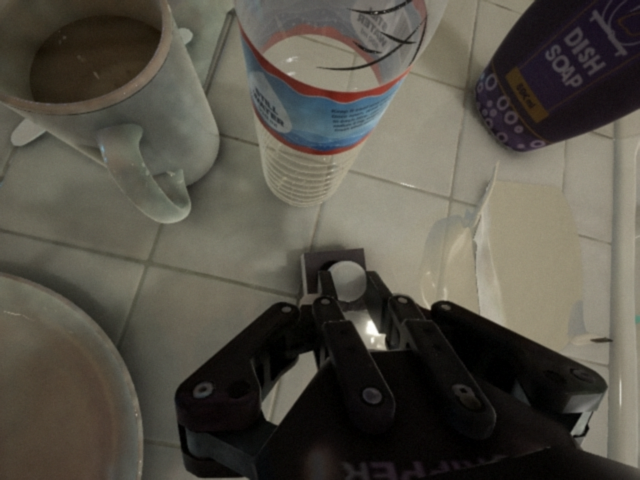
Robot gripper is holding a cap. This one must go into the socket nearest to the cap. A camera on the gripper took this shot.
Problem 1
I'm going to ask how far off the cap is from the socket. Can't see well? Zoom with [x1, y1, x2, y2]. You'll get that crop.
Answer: [300, 240, 410, 350]
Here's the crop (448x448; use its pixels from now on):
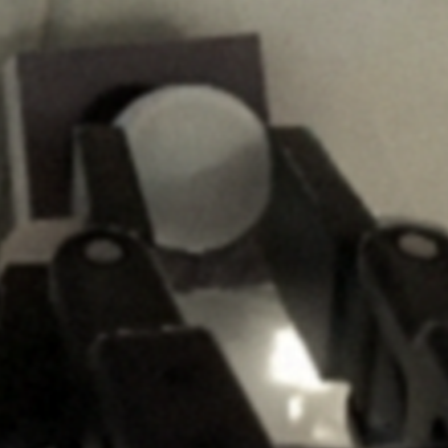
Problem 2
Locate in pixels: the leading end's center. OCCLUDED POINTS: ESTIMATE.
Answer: [179, 166]
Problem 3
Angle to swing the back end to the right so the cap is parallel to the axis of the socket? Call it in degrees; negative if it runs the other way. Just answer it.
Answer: 2
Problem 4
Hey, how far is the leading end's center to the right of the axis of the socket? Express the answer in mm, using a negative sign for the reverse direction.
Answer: 5.0
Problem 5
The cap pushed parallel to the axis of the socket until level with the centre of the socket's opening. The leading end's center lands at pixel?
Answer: [176, 166]
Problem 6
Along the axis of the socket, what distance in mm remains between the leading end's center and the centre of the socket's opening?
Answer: Unclear from nearly end-on: roughly 0 to 13 mm. A side view would settle it.
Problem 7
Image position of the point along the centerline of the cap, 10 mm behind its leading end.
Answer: [192, 166]
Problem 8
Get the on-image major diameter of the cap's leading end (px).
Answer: 160 px
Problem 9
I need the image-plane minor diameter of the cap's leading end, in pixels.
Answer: 154 px
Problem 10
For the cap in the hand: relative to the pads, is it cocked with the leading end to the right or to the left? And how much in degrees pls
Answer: left, 1 deg
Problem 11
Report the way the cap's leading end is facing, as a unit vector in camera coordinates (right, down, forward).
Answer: [-0.11, 0.14, 0.98]
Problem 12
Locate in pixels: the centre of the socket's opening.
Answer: [146, 162]
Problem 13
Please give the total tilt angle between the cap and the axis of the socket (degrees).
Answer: 2 deg
